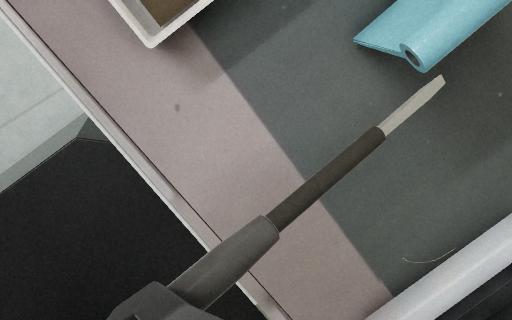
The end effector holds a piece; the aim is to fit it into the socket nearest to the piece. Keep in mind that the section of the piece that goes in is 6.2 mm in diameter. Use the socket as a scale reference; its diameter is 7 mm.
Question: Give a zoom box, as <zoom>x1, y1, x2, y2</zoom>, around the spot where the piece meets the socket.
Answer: <zoom>332, 10, 512, 190</zoom>
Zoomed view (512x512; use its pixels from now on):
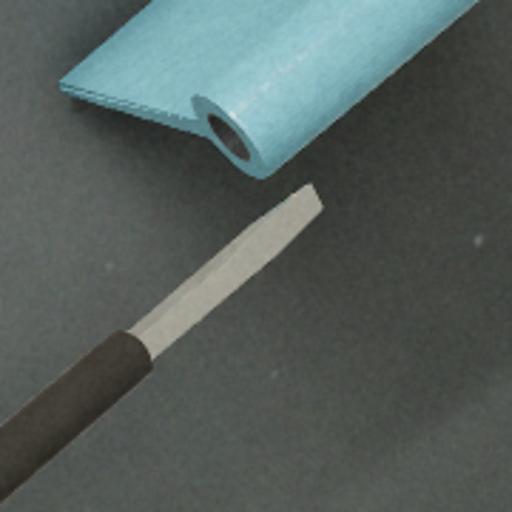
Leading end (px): (315, 195)
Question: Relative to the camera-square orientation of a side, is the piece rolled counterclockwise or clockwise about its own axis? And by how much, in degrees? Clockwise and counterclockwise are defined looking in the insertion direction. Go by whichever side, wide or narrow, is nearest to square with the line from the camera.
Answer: Clockwise, 26°
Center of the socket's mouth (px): (228, 137)
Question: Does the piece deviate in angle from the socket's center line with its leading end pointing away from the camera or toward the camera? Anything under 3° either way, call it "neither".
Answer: Away
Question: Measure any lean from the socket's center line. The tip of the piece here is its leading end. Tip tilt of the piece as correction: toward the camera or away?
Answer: As correction, the tip should be tilted 17° toward the camera.
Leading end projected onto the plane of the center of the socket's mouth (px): (321, 190)
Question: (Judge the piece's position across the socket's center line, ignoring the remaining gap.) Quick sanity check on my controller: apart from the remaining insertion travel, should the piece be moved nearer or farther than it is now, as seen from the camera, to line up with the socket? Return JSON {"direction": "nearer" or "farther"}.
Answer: {"direction": "farther"}
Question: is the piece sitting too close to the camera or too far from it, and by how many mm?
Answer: too close to the camera, 13.6 mm
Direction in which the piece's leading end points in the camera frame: [0.76, -0.62, 0.20]
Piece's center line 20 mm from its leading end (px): (189, 303)
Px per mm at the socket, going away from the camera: 2.3
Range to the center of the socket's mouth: 17.9 cm
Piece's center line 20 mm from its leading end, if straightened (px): (174, 312)
